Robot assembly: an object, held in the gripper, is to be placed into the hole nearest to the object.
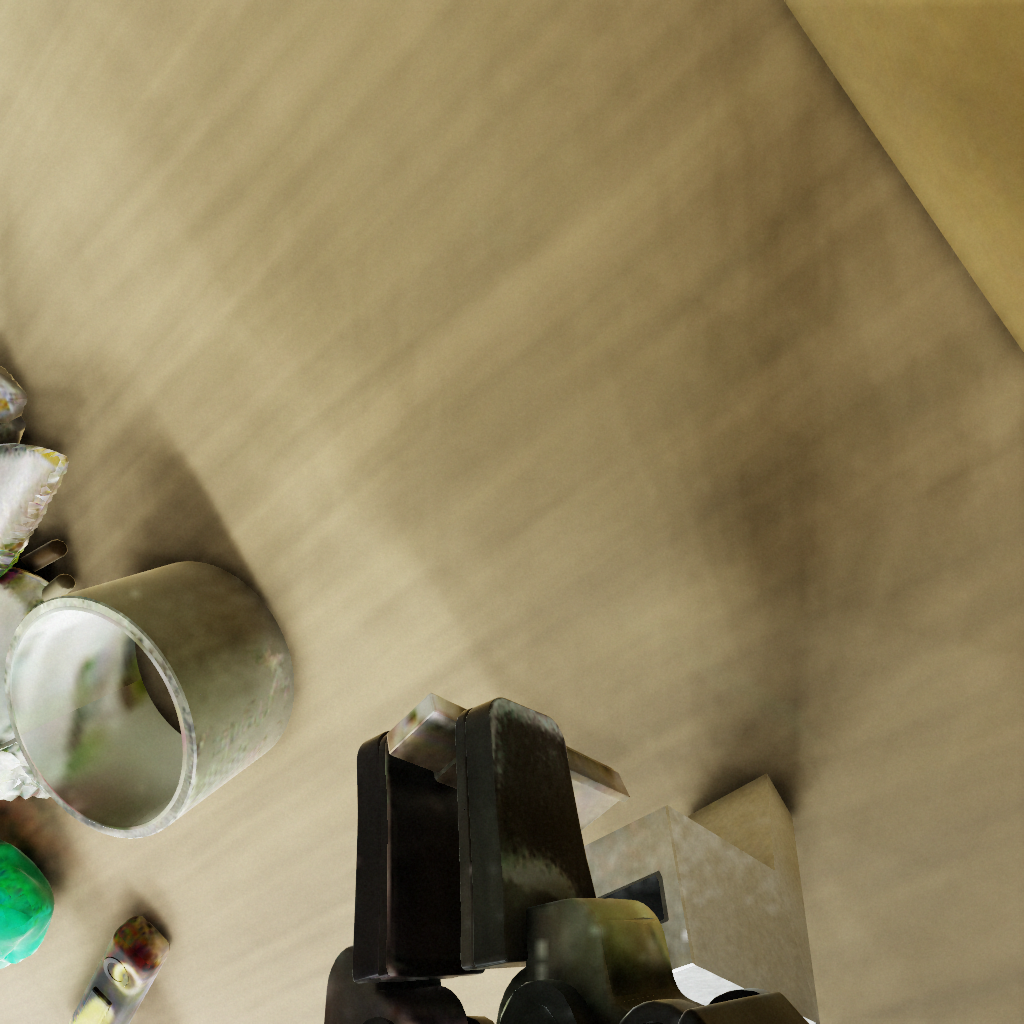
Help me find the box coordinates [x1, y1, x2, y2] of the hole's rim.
[599, 875, 663, 938]
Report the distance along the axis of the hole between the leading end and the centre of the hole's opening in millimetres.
11 mm
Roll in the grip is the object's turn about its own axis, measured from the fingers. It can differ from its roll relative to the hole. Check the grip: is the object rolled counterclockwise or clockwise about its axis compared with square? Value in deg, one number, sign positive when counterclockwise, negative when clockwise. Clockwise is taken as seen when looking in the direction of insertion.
16
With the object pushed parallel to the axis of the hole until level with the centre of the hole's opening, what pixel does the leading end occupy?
(632, 823)
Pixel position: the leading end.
(598, 803)
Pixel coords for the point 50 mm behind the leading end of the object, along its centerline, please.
(425, 729)
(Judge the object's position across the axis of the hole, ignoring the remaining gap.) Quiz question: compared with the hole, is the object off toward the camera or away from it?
Away from it
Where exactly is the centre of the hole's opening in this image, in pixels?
(629, 908)
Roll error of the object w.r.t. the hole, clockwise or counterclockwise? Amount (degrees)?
Counterclockwise, 14 deg
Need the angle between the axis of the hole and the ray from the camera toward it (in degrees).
44 deg
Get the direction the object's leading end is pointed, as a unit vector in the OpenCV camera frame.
[0.67, 0.50, 0.55]
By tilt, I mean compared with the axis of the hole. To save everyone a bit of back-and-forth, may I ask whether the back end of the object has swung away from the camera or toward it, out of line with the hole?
Toward
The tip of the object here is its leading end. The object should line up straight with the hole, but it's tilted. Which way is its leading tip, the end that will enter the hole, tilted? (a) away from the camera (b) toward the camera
a
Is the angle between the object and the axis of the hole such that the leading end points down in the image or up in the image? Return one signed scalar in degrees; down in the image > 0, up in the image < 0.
-5
